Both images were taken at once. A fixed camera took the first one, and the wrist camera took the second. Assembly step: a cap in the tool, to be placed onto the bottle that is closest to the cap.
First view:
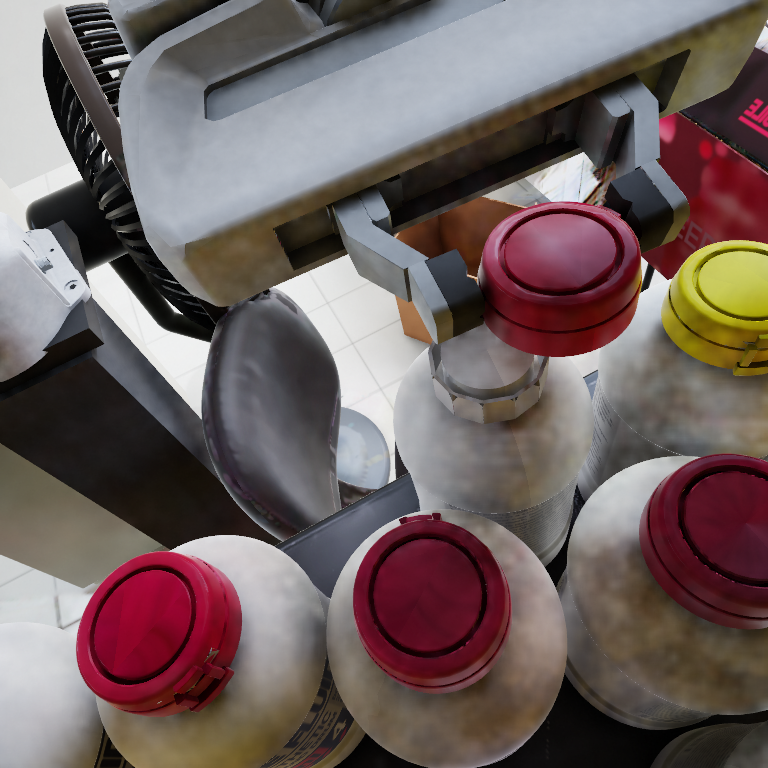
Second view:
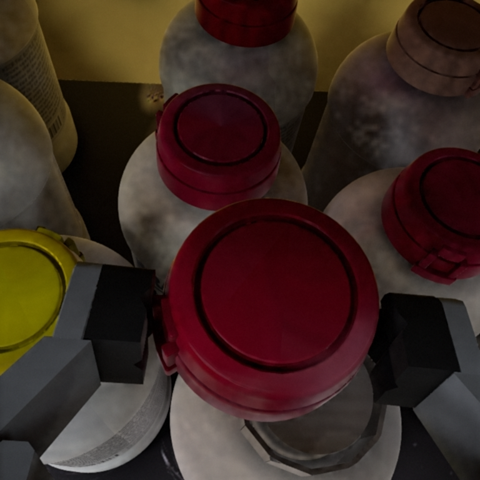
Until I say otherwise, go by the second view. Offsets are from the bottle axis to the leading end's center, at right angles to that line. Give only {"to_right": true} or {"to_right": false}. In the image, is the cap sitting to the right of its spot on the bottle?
{"to_right": false}

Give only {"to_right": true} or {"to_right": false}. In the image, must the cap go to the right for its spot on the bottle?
{"to_right": true}

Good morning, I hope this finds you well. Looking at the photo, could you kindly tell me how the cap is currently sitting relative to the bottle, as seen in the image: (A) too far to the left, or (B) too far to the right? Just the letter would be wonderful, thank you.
A

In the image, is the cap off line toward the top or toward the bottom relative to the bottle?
Toward the top

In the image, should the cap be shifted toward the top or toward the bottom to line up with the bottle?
Toward the bottom

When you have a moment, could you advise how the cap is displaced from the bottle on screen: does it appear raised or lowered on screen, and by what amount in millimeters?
Raised, 10.6 mm
